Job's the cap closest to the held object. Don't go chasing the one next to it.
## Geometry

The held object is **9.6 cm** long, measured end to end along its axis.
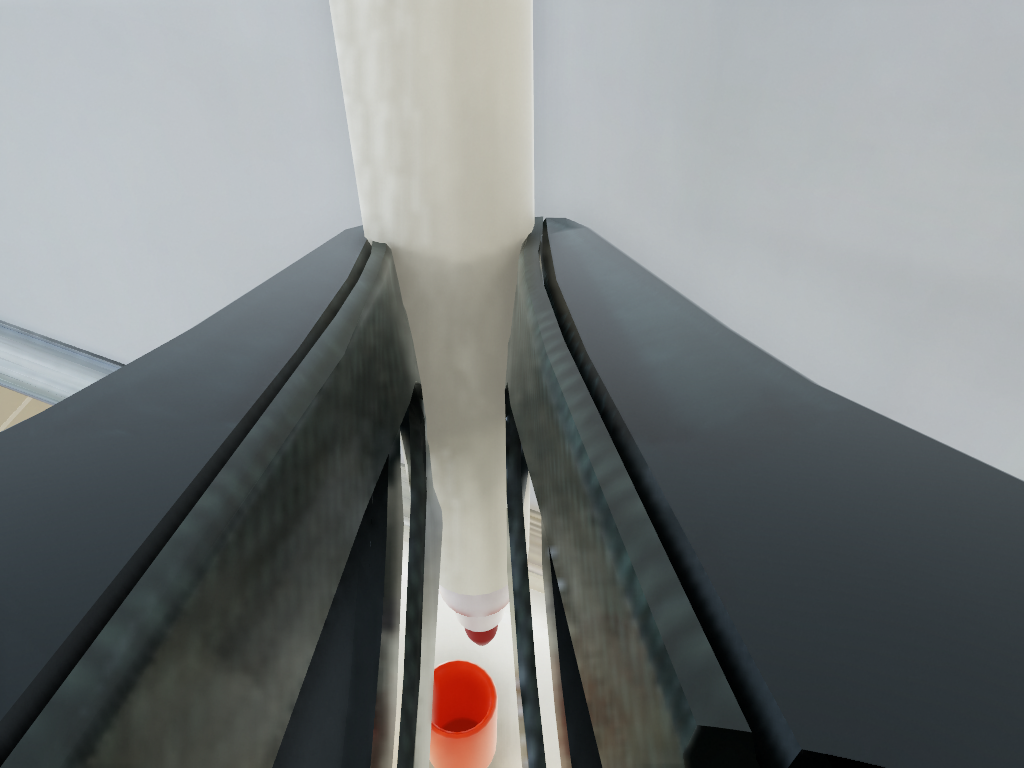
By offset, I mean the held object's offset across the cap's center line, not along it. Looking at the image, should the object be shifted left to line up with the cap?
Yes
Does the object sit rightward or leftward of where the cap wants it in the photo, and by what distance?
Rightward, 3.7 mm
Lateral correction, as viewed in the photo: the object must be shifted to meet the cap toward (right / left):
Left
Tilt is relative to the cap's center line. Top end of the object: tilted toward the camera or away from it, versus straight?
Away
